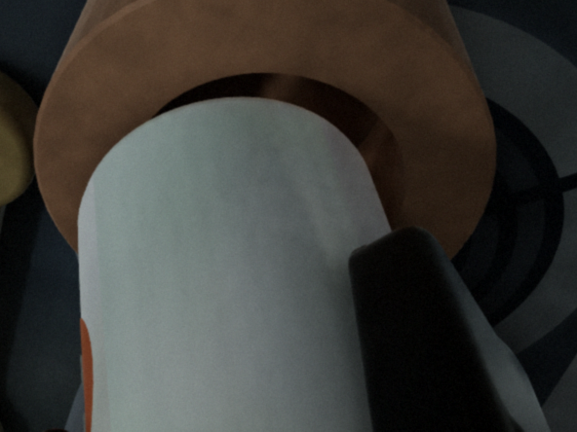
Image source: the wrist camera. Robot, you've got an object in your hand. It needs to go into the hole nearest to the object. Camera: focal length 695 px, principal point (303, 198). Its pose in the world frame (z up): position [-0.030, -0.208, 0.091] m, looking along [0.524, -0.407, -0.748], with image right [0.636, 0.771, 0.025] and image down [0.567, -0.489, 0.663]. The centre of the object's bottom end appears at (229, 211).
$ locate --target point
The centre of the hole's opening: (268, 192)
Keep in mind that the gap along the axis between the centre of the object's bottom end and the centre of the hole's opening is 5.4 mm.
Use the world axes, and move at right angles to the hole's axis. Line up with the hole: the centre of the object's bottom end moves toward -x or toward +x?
+x

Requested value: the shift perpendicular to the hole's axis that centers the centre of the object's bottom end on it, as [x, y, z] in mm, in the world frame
[4.4, 2.3, 0.0]

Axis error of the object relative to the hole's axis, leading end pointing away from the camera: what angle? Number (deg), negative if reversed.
1

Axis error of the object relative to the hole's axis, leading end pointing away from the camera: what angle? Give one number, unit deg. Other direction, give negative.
1

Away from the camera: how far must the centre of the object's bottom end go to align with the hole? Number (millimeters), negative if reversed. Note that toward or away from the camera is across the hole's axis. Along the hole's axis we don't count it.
1.5

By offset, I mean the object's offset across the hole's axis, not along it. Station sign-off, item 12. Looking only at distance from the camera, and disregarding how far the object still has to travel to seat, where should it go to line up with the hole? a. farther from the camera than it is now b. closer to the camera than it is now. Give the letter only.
a

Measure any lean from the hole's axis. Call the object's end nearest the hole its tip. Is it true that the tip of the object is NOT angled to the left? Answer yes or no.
no

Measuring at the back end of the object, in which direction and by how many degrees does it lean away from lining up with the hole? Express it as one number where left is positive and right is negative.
-11°

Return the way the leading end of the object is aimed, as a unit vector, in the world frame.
[-0.12, -0.15, -0.98]

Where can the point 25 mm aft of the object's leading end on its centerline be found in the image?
(264, 387)

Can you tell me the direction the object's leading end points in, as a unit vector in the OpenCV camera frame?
[-0.21, -0.65, 0.73]

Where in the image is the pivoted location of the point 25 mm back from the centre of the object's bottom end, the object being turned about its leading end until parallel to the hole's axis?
(214, 392)

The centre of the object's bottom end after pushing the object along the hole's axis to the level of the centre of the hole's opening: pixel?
(231, 181)

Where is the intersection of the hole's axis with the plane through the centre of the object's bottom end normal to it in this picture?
(267, 221)

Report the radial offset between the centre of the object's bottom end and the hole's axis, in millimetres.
4.9 mm
